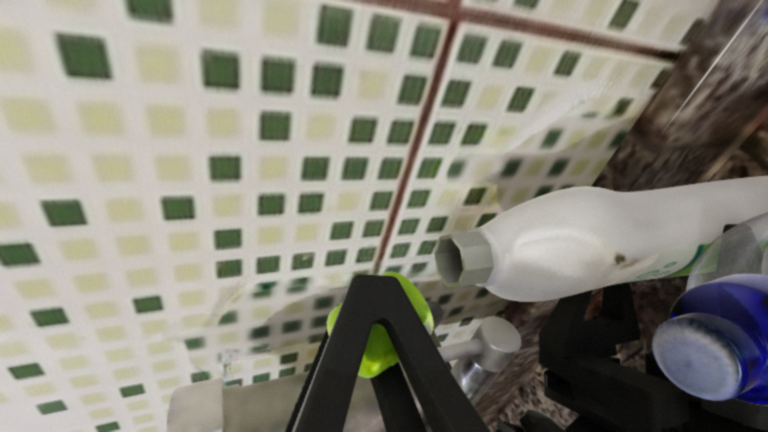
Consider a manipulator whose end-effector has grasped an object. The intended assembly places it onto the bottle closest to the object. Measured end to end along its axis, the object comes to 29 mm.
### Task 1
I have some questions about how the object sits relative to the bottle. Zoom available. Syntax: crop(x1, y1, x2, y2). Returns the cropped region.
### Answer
crop(330, 220, 530, 420)
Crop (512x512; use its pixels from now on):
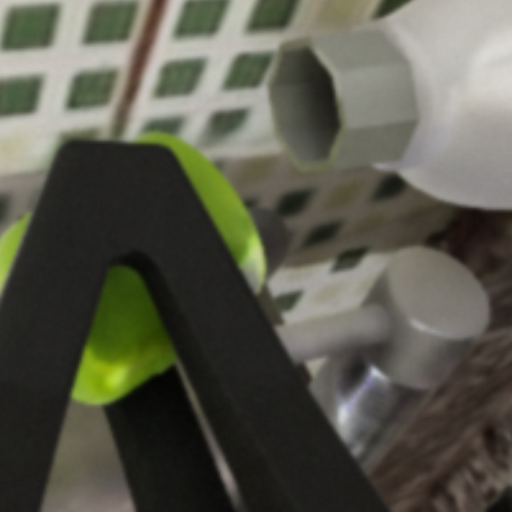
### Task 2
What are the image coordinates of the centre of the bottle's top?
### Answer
(303,105)
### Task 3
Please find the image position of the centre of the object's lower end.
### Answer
(197,213)
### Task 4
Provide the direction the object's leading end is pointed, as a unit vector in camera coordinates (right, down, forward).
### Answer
[0.76, -0.40, 0.51]
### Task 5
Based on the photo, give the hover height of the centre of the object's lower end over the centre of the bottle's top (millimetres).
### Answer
19.8 mm
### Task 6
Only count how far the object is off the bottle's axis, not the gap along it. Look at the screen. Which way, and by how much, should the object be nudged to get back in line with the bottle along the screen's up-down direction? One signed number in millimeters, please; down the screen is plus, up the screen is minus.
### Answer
-12.9 mm
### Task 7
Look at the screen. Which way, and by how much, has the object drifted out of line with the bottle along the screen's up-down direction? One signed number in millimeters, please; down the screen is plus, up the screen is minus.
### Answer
+12.9 mm
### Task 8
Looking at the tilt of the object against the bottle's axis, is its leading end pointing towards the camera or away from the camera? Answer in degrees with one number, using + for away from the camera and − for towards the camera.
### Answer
5
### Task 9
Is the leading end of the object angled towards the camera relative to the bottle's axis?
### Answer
no
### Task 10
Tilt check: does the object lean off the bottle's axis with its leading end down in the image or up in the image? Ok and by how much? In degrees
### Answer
up, 22 deg
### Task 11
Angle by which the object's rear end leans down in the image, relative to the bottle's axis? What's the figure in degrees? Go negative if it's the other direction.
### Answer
22
